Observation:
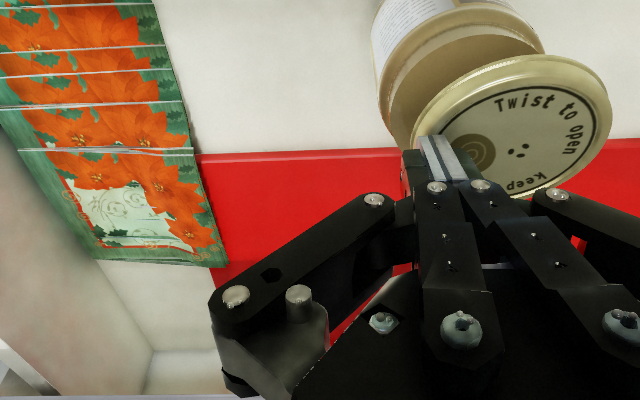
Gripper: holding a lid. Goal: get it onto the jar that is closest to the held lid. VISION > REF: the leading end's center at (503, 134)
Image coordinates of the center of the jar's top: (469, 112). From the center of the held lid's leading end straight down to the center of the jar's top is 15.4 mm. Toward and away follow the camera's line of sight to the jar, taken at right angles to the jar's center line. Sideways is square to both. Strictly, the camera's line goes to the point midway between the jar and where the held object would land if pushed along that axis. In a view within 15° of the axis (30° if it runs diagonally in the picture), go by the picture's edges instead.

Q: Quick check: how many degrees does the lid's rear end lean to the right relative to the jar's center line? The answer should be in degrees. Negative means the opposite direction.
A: -4
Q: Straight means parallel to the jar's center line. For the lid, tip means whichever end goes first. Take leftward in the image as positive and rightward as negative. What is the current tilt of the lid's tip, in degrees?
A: -4°
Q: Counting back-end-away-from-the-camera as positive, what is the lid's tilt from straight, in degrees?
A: 8 degrees
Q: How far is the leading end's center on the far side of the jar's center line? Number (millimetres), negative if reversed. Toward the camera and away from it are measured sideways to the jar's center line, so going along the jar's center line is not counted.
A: 6.3
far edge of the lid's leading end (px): (526, 184)
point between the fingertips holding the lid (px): (427, 160)
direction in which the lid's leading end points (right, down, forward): [0.00, -0.79, 0.62]
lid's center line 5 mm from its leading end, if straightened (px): (506, 142)
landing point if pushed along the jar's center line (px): (492, 114)
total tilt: 9°
